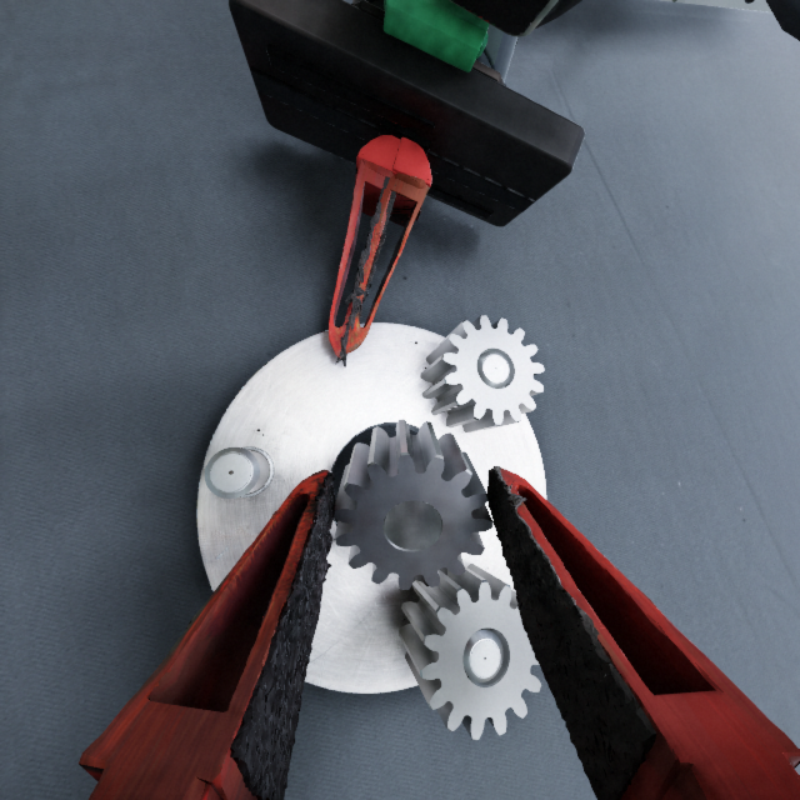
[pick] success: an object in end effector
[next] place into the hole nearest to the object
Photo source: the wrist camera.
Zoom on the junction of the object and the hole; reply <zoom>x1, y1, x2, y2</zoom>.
<zoom>270, 350, 550, 630</zoom>
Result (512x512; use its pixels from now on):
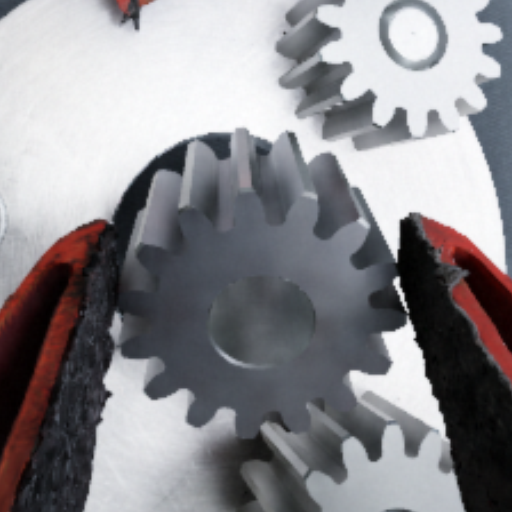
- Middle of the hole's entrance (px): [229, 251]
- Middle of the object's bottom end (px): [252, 234]
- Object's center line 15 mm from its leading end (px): [257, 281]
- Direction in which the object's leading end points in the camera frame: [-0.03, -0.28, 0.96]
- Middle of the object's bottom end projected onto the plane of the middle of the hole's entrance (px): [227, 231]
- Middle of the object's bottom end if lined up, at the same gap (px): [254, 257]
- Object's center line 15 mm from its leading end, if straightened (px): [278, 236]
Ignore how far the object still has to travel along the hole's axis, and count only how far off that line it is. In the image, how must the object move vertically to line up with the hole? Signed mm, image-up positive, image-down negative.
-4.1 mm
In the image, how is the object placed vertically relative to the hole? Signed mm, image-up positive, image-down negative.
+4.1 mm
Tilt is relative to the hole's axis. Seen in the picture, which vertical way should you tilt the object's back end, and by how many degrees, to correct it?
Up, 28°
